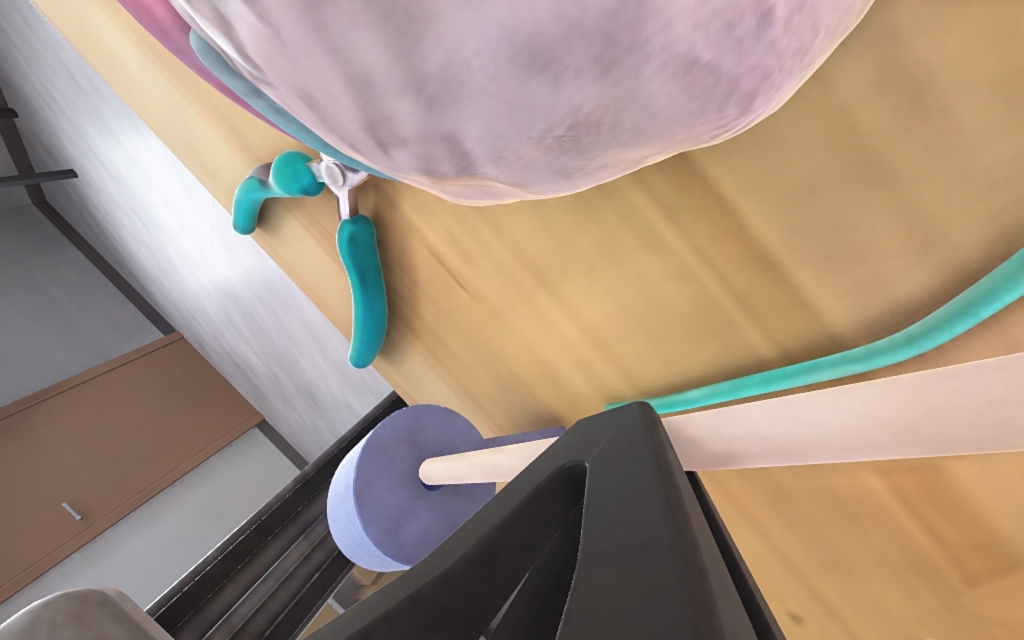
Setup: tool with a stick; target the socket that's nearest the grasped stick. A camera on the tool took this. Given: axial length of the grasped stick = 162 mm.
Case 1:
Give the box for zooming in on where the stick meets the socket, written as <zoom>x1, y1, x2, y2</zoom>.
<zoom>350, 410, 470, 530</zoom>
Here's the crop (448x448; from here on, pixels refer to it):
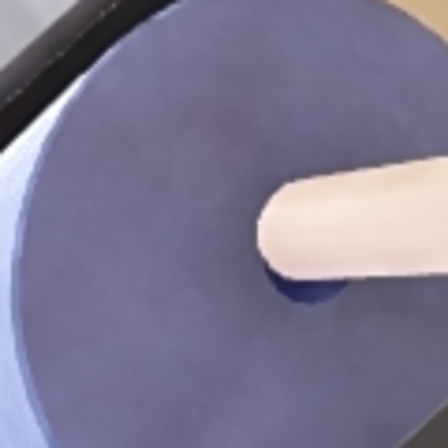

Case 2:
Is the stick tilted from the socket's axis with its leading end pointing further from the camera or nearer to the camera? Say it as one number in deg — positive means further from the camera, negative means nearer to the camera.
1.7

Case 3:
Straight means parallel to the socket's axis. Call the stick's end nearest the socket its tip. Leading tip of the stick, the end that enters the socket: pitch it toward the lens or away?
Toward the lens

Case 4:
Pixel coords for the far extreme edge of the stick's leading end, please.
(317, 214)

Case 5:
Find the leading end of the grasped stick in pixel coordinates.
(285, 231)

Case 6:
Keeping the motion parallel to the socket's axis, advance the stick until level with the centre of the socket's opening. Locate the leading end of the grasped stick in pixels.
(241, 254)

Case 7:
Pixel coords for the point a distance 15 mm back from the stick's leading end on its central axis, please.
(368, 220)

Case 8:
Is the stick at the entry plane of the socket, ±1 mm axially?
no

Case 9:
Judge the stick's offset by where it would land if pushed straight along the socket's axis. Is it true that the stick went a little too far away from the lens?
No

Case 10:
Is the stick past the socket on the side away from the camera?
No

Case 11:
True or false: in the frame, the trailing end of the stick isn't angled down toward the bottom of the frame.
False

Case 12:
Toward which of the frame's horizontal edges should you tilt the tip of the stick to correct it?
Toward the bottom edge

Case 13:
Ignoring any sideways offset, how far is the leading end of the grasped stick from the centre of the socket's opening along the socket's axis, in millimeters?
10 mm

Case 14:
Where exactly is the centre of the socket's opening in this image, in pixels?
(310, 247)

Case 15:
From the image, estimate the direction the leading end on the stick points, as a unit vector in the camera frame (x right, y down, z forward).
[-0.60, 0.36, 0.71]

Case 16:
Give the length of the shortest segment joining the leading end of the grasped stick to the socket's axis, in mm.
7
